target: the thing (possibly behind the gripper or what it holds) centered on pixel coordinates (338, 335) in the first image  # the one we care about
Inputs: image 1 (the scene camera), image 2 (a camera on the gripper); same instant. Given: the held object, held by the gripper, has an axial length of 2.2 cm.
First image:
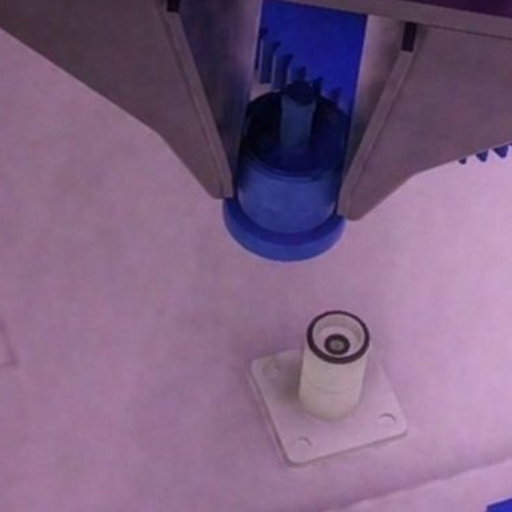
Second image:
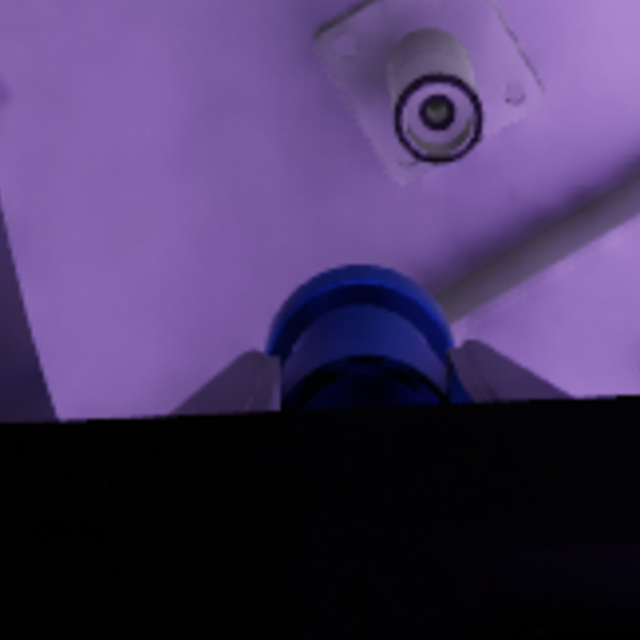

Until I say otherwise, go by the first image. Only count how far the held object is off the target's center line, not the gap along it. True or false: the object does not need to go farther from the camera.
False
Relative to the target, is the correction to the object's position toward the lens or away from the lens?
Away from the lens
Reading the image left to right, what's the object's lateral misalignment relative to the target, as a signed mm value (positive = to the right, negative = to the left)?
-9 mm
